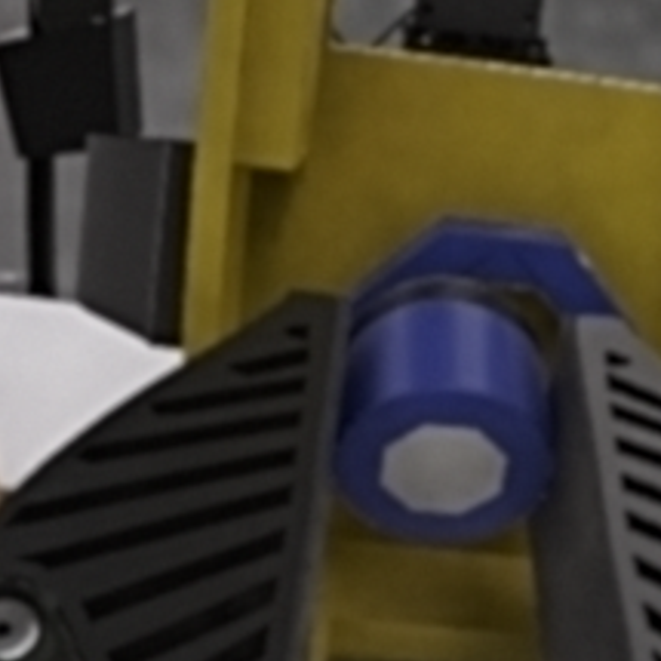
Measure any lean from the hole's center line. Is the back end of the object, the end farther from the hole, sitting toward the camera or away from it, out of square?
Away from it
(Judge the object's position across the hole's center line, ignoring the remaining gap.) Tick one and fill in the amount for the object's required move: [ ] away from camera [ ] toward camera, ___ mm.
Away from camera, 8.2 mm
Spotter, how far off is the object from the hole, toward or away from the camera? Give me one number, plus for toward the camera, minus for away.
+8.2 mm
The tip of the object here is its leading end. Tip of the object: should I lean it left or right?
Left.
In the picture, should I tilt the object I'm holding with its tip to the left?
Yes
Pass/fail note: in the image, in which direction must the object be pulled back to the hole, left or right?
Right
